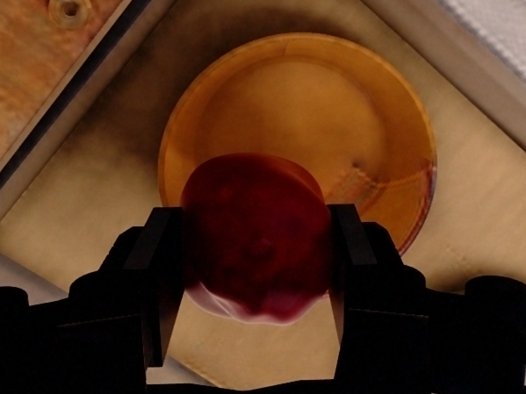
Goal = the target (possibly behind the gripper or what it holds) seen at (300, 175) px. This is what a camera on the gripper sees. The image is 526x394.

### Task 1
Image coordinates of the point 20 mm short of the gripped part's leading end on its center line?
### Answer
(259, 245)

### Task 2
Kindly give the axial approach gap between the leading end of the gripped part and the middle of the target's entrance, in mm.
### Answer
8

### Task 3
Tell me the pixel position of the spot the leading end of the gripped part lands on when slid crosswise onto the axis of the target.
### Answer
(303, 182)

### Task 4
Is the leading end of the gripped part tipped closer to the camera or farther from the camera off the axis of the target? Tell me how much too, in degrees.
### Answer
1° closer

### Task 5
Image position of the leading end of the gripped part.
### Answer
(250, 218)

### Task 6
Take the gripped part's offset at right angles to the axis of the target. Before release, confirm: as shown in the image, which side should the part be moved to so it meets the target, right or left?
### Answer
Right

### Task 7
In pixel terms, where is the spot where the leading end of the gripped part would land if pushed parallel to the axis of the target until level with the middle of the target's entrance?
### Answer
(249, 209)

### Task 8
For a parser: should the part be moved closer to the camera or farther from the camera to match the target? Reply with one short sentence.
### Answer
It should be moved closer to the camera.

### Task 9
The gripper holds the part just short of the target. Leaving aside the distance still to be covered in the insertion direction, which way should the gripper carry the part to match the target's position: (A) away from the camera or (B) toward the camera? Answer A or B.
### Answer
B

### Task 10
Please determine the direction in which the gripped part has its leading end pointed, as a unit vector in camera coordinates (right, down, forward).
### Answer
[-0.18, -0.24, 0.96]

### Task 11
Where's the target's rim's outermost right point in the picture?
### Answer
(429, 145)

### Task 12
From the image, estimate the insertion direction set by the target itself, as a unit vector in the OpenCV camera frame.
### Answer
[-0.10, -0.24, 0.97]
